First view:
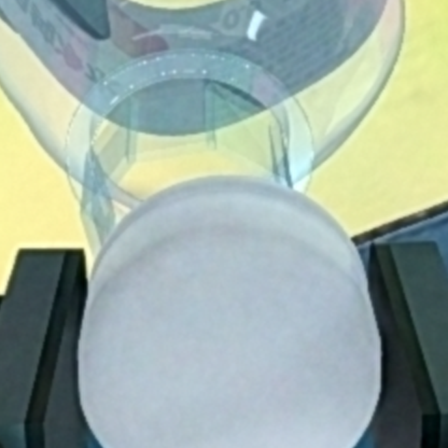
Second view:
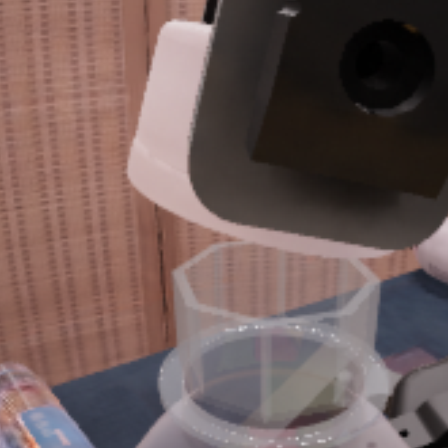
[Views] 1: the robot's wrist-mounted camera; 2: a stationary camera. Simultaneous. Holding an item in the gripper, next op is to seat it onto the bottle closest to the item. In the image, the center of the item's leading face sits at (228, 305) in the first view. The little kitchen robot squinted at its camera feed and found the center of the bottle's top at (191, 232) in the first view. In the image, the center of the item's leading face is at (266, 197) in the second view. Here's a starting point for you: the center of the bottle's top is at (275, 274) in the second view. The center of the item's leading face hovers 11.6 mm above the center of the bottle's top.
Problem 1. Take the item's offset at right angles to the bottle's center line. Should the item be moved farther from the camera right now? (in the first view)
No

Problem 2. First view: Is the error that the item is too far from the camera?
Yes

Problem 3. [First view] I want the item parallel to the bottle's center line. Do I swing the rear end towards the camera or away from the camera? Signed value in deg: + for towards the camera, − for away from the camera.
-14

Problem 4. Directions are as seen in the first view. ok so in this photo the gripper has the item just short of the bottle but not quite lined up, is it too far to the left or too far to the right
too far to the right

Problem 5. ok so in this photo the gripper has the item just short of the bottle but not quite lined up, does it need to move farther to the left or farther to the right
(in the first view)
farther to the left
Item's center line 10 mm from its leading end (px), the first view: (229, 346)
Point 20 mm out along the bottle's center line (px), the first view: (191, 343)
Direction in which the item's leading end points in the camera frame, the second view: [-0.28, 0.85, 0.44]
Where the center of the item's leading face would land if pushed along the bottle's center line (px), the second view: (265, 289)
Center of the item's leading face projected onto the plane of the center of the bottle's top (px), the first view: (226, 243)

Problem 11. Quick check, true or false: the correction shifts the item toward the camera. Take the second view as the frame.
False

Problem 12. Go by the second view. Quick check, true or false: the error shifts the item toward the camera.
True
